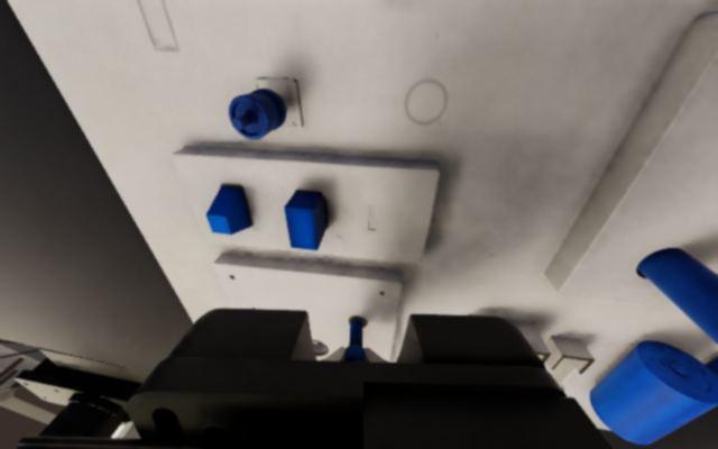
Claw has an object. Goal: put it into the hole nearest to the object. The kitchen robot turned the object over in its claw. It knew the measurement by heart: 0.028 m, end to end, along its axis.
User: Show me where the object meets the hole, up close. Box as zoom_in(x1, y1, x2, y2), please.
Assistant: zoom_in(300, 280, 420, 400)
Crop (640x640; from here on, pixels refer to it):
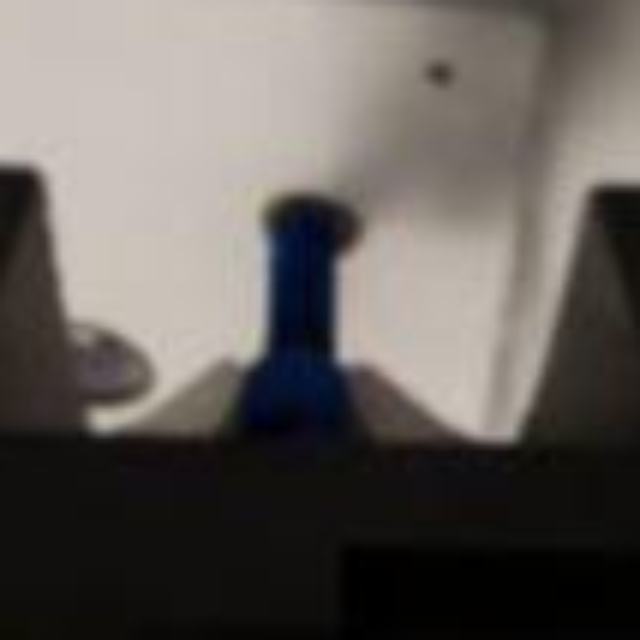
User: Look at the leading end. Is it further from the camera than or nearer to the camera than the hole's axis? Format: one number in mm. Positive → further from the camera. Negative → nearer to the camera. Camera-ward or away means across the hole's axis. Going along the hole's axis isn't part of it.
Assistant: -0.2
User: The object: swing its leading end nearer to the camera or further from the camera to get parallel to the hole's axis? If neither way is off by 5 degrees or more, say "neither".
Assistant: nearer
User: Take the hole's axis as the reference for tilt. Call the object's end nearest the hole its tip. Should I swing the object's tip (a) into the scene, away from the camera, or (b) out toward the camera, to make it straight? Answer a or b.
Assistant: b
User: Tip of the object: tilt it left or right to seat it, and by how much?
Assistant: Right by 5°
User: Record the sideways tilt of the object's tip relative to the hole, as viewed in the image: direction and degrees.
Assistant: Left, 5°
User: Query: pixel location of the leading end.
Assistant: [303, 236]
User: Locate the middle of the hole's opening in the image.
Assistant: [311, 227]
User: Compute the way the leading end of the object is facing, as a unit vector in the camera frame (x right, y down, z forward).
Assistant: [0.03, -0.43, 0.90]
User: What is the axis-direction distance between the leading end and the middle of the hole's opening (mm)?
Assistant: 1.6
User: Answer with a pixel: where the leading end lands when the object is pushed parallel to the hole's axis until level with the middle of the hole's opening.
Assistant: [305, 224]
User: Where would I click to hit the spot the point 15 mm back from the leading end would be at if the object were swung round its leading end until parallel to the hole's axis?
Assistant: [284, 356]
